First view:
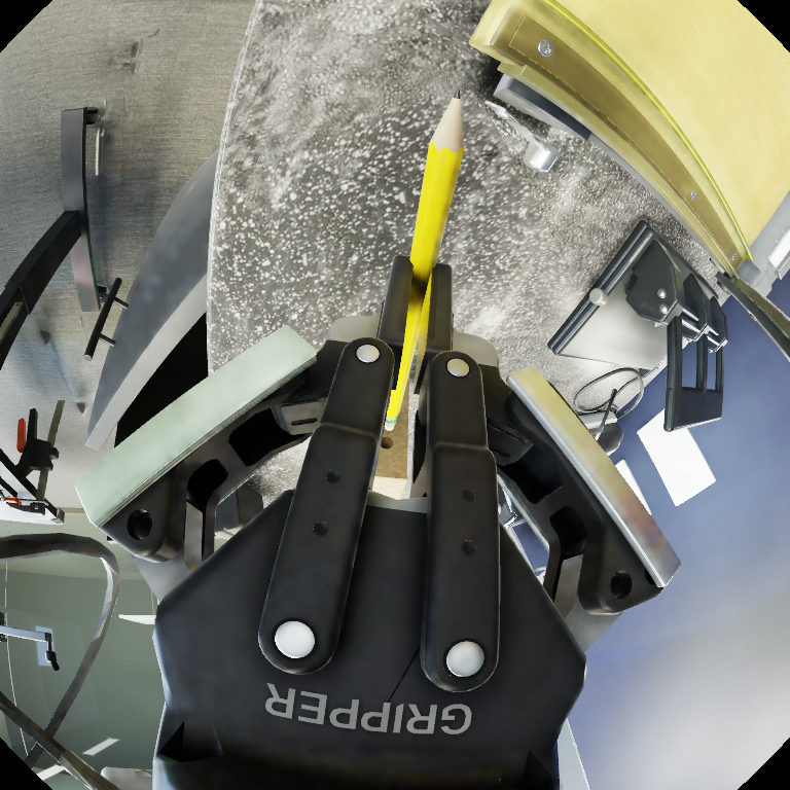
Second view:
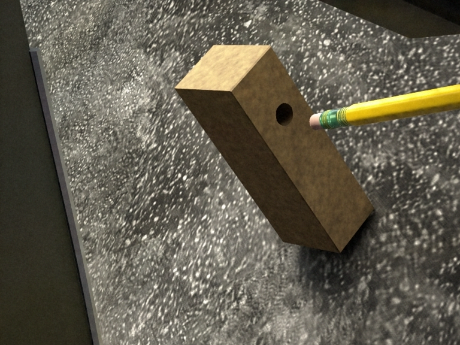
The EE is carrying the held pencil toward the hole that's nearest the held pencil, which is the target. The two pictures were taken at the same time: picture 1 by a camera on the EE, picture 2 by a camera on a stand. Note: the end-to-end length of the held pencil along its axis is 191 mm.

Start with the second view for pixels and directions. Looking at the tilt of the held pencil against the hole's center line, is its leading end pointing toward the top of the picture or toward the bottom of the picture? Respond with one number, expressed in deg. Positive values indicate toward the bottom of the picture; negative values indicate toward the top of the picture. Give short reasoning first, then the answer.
Leading end at (315, 122)
50 mm back along its center line: (399, 107)
If it were straight, that would be at (411, 129)
The difference has a component of 21.3 px toward the top of the picture
At about 2.86 px/mm, that's 21.3 / 2.86 = 7.4 mm
Its back end leans asin(7.4 / 50) = 9° that way, so its leading end points toward the bottom of the picture
Answer: 9

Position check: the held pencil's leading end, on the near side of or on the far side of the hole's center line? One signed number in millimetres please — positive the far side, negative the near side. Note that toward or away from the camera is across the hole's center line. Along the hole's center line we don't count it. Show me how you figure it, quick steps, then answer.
The second view: leading end at (315, 122), hole at (284, 114)
The first view: leading end at (389, 426), hole at (386, 442)
Let g be the gap along the axis, d the offset away from the second view's camera, and s the offset downward in the second view
s ≈ 2.2 mm
In the second view it looks 12.0 mm out along the axis: 0.66 g + 0.75 d = 12.0
In the first view it looks -0.3 mm across the axis (right is positive): -0.77 d + 0.63 s = -0.3
Solving: g = 15.7 mm, d = 2.2 mm
Answer: 2.2

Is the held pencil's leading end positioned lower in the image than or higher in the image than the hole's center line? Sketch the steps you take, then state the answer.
Leading end at (315, 122), hole at (284, 114)
Gap along the axis ≈ 15.7 mm
Pushed straight in, it lands at (288, 120)
Its miss has a component of 5.6 px toward the bottom of the picture
Scale that way ≈ 2.54 px/mm
Offset = 5.6 / 2.54 = 2.2 mm
Answer: Lower

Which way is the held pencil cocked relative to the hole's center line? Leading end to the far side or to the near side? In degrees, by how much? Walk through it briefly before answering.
Leading end at (315, 122)
50 mm back along its center line: (399, 107)
If it were straight, that would be at (411, 129)
The difference has a component of 12.3 px to the near side
At about 1.96 px/mm, that's 12.3 / 1.96 = 6.3 mm
Its back end leans asin(6.3 / 50) = 7° that way, so its leading end points to the far side
Answer: Far side, 7°
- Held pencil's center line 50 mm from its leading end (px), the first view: (396, 391)
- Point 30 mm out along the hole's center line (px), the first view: (391, 418)
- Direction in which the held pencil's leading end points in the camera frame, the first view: [-0.09, 0.43, 0.90]
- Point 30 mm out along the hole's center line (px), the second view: (337, 118)
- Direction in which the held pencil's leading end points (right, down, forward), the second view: [-0.53, 0.07, 0.85]
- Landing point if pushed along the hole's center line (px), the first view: (386, 438)
